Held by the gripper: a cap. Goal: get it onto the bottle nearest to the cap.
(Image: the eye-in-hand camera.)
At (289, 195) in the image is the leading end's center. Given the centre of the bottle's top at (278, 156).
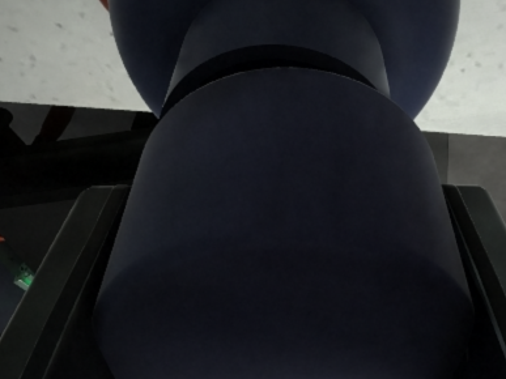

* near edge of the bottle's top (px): (282, 43)
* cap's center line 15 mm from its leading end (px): (288, 275)
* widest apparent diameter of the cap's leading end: 295 px
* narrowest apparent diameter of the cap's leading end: 219 px
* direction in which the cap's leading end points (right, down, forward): [-0.02, -0.74, 0.67]

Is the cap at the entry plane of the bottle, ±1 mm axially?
no
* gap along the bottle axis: 7 mm
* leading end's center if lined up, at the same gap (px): (277, 186)
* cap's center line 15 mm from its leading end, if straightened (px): (287, 275)
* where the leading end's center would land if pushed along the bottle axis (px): (290, 165)

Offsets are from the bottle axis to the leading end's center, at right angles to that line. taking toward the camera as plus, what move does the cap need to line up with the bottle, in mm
+2 mm

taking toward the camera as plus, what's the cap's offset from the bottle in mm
-2 mm

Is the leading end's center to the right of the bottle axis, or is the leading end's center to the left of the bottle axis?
right

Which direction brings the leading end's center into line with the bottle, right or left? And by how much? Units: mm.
2 mm left
